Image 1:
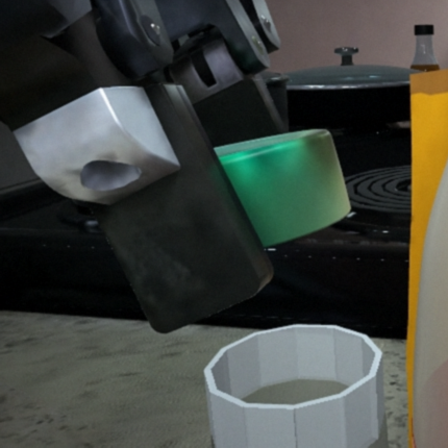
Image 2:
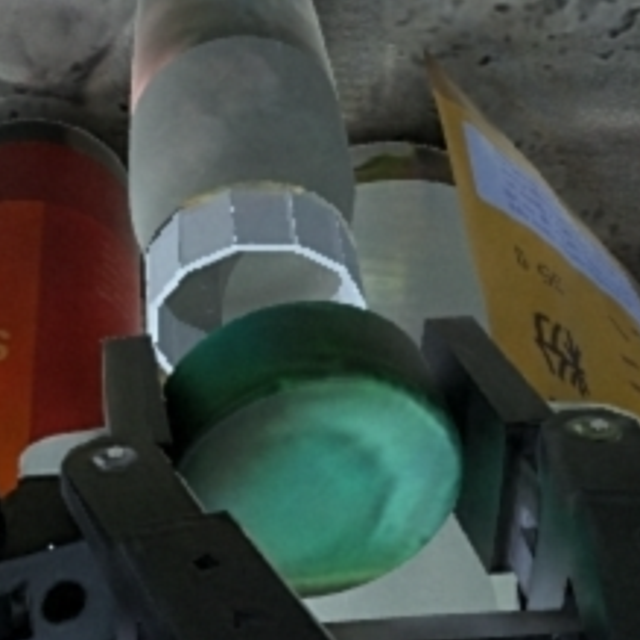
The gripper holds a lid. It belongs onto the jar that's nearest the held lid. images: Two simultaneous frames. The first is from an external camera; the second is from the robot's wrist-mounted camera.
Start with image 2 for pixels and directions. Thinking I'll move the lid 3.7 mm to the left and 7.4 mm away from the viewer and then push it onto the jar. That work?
No. Swing the lid's tail end 5° to the left and 10° away from the viewer, pivoting on its leading end. Then make that move, and slide it straight on.
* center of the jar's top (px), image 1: (294, 361)
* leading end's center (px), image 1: (250, 233)
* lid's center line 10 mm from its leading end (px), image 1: (238, 186)
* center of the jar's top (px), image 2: (255, 327)
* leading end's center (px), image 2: (290, 420)
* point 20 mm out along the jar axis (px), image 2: (265, 418)
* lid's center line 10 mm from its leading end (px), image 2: (302, 464)
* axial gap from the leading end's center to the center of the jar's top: 27.2 mm
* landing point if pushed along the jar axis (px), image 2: (273, 291)
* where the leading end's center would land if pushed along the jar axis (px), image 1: (261, 355)
